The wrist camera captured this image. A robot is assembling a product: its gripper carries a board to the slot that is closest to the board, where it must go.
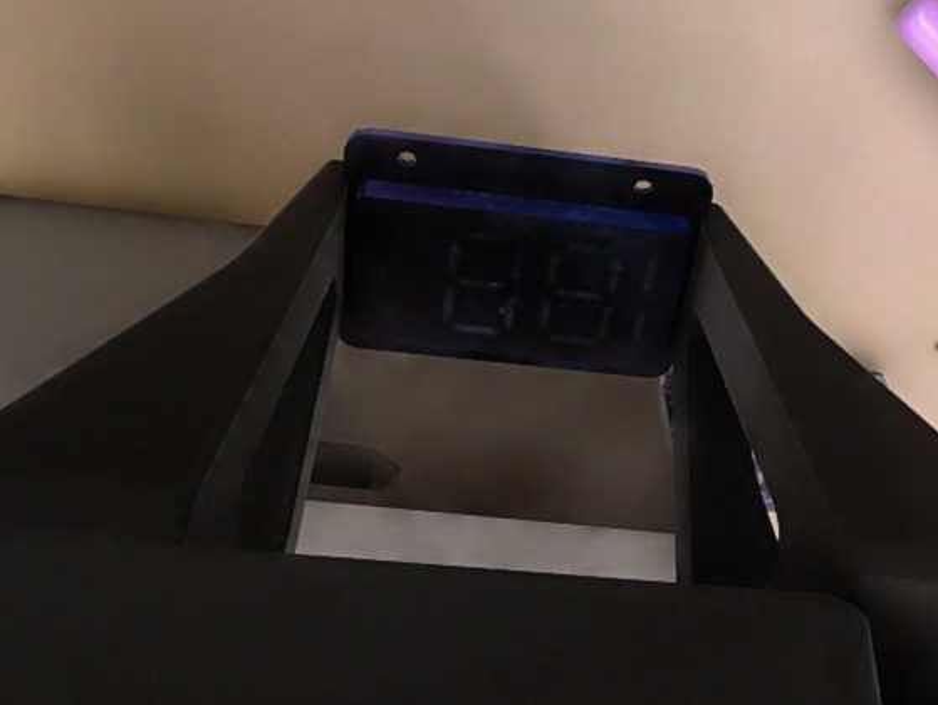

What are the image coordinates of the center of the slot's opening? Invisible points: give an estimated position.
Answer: (228, 451)

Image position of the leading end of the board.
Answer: (504, 359)

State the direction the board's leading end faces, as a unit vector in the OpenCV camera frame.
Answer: [-0.17, 0.78, 0.60]

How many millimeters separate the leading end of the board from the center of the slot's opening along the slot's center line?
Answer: 18.1 mm

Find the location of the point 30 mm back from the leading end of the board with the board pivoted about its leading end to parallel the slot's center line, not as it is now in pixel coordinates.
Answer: (536, 148)

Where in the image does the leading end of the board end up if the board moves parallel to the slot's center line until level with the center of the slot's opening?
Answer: (488, 474)

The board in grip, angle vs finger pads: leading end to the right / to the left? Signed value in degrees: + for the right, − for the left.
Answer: 0

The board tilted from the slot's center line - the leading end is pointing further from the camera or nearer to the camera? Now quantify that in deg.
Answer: further, 12°

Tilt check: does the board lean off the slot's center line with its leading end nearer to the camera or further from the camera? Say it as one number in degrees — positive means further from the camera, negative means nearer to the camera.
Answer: +12

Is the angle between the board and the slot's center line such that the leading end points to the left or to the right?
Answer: right
